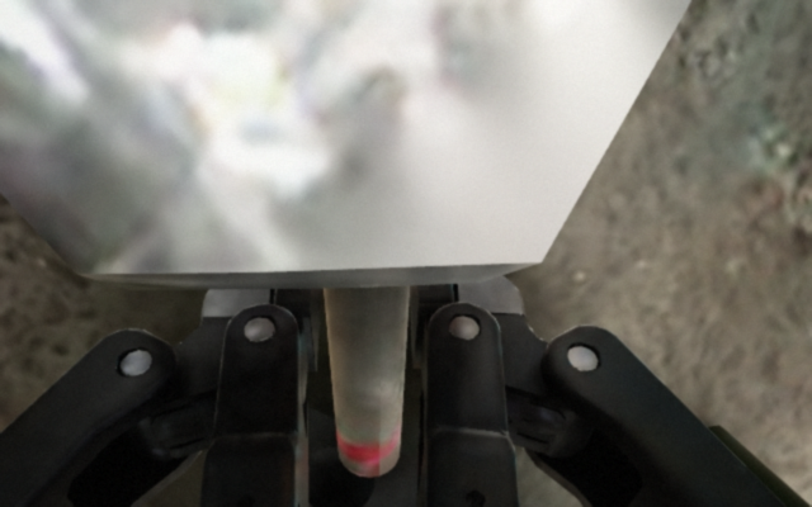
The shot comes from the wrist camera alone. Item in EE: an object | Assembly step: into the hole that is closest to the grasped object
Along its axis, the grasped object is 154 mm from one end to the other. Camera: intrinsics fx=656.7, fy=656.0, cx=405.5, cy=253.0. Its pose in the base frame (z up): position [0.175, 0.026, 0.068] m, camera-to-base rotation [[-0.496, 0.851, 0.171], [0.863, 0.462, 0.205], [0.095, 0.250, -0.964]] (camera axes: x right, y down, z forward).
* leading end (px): (369, 449)
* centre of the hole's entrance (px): (337, 479)
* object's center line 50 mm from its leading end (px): (365, 346)
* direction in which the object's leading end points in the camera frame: [-0.02, 0.74, 0.68]
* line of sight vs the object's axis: 31 degrees
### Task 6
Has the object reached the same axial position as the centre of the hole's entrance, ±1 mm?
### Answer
yes
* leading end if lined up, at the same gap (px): (337, 477)
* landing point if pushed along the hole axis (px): (368, 451)
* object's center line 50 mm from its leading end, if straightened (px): (386, 344)
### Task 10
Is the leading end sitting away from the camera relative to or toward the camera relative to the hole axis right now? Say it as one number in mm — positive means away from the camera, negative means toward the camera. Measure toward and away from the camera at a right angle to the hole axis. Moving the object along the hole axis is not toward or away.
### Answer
10.7
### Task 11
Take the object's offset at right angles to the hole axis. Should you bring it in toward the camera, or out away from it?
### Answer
In toward the camera
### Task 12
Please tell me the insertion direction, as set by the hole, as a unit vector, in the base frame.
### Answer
[0.81, 0.37, -0.46]
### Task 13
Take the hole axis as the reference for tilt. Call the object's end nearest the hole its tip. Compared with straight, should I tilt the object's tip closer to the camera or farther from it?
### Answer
Closer to the camera.
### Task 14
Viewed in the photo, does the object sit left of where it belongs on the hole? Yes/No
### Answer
No
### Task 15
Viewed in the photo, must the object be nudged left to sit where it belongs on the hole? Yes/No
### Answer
Yes
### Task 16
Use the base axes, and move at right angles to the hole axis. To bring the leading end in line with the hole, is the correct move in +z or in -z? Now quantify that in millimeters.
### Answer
+z, 8.7 mm
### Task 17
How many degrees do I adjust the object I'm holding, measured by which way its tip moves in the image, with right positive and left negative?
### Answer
-6°
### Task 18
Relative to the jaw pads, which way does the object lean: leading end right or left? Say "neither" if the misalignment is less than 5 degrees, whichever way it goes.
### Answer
neither
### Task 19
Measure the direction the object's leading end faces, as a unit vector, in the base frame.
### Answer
[0.75, 0.46, -0.47]
